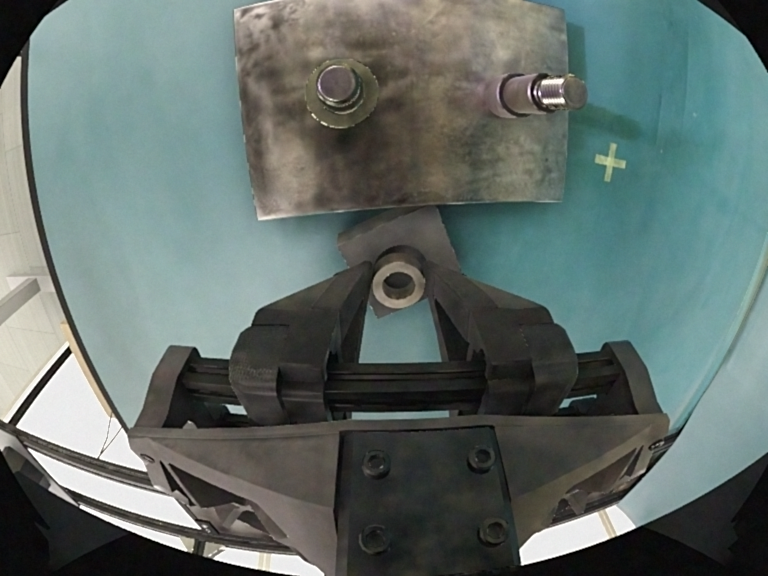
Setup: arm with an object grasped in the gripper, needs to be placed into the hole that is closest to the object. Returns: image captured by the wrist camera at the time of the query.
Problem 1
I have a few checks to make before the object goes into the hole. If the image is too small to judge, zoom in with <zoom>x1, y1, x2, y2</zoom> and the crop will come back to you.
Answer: <zoom>350, 200, 470, 320</zoom>
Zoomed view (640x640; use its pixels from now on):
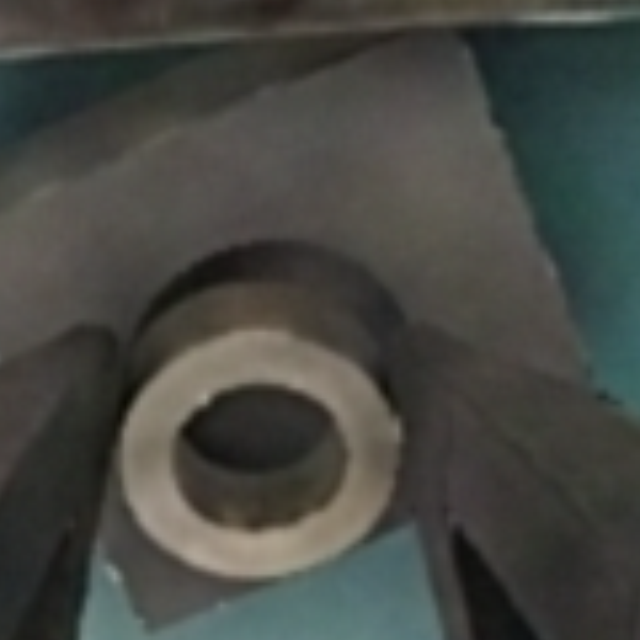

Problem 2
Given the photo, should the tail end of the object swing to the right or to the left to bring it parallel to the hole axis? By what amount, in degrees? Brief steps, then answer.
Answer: Leading end at (254, 402)
10 mm back along its center line: (259, 458)
If it were straight, that would be at (267, 453)
The difference has a component of 9.1 px to the left
At about 11.43 px/mm, that's 9.1 / 11.43 = 0.8 mm
Its tail end leans asin(0.8 / 10) = 5° that way, so its leading end points to the right
Answer: right, 5°

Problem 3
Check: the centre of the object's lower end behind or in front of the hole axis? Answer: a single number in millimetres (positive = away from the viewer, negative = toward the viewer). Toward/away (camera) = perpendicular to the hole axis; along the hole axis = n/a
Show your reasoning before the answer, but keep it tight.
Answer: Leading end at (254, 402), hole at (271, 377)
Gap along the axis ≈ 5.6 mm
Pushed straight in, it lands at (248, 376)
Its miss has a component of 6.3 px toward the viewer
Scale that way ≈ 9.41 px/mm
Offset = 6.3 / 9.41 = 0.7 mm
Answer: -0.7
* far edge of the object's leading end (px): (285, 513)
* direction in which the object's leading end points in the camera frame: [-0.01, -0.51, 0.86]
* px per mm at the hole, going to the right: 10.5
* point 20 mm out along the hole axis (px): (299, 477)
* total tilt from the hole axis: 5°
